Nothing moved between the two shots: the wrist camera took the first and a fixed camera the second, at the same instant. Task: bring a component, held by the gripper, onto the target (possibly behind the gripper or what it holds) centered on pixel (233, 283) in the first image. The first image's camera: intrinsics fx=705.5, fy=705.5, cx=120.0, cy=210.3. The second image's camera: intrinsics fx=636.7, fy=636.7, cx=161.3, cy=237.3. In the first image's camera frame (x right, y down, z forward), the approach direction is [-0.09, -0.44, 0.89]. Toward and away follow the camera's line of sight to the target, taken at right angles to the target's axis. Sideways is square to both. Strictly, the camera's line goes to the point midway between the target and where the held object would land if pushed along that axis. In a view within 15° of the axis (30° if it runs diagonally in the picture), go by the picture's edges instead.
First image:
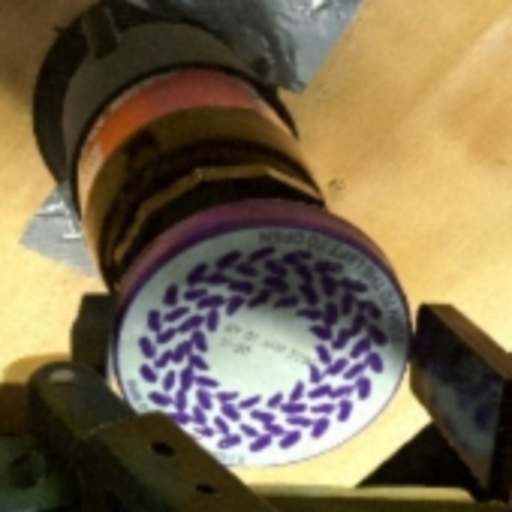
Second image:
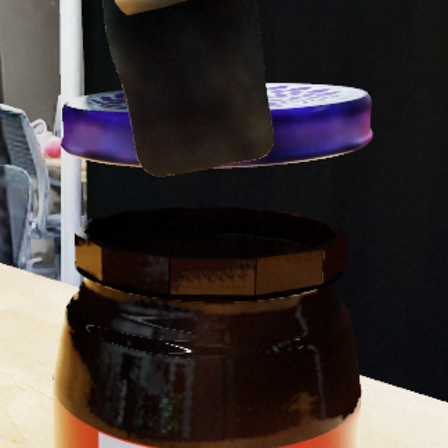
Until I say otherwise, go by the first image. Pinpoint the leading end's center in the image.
(255, 332)

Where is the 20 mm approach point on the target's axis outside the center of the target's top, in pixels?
(253, 330)

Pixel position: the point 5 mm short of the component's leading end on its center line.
(258, 344)

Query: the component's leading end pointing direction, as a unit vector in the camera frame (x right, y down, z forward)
[0.01, -0.41, 0.91]

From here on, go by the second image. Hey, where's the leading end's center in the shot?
(213, 138)

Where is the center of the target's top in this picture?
(209, 227)

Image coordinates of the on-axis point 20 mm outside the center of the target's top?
(211, 138)

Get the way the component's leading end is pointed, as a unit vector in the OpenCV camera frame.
[0.04, 0.95, 0.30]

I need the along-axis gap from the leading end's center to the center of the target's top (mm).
20.0 mm

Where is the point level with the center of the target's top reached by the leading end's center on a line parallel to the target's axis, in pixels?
(212, 227)

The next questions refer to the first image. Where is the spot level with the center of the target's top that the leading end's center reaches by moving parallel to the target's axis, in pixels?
(234, 285)

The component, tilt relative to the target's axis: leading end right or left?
right

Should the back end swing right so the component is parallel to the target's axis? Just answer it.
yes

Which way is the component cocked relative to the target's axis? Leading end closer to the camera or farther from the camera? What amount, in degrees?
farther, 4.0°

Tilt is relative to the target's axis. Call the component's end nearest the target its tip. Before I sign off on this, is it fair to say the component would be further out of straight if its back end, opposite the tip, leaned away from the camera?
No

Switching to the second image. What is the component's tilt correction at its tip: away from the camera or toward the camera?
The tip needs 5.8° toward the camera.
